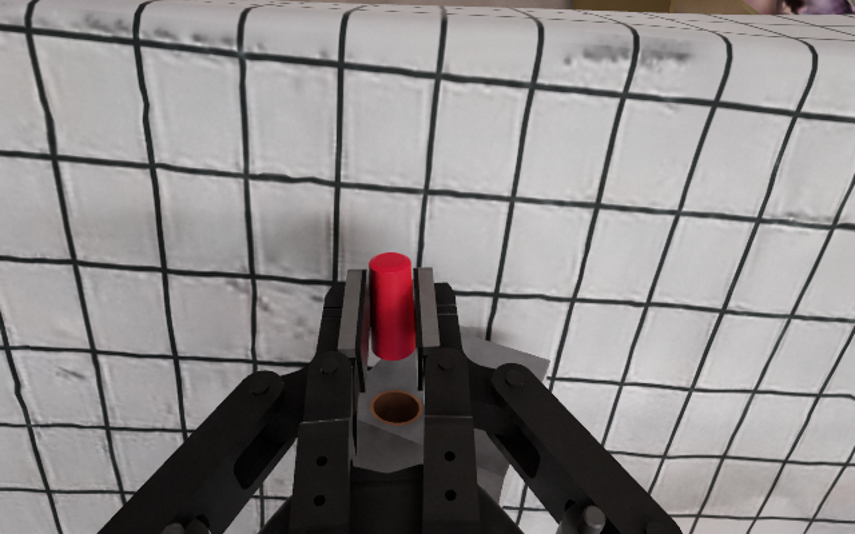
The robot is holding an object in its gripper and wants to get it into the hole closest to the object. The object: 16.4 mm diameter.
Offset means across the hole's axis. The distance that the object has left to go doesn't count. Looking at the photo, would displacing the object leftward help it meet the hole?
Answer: No
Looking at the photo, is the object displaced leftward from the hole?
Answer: Yes
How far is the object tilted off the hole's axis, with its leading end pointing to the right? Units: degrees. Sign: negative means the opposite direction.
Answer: +5.4
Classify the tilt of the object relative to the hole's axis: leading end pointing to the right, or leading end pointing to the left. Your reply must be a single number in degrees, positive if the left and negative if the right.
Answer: -5.4
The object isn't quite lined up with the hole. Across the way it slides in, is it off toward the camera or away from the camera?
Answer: away
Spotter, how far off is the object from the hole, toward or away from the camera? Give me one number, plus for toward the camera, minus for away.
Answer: -5.5 mm
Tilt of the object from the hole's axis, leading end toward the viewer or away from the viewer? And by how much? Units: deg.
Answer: Away, 6.5°
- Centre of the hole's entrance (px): (396, 406)
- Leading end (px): (393, 346)
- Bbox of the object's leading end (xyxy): [371, 332, 416, 361]
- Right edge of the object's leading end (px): (416, 346)
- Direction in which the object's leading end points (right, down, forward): [0.00, 0.86, 0.52]
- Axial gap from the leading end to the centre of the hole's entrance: 23.0 mm
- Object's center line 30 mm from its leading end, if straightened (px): (399, 272)
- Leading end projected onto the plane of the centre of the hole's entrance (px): (389, 396)
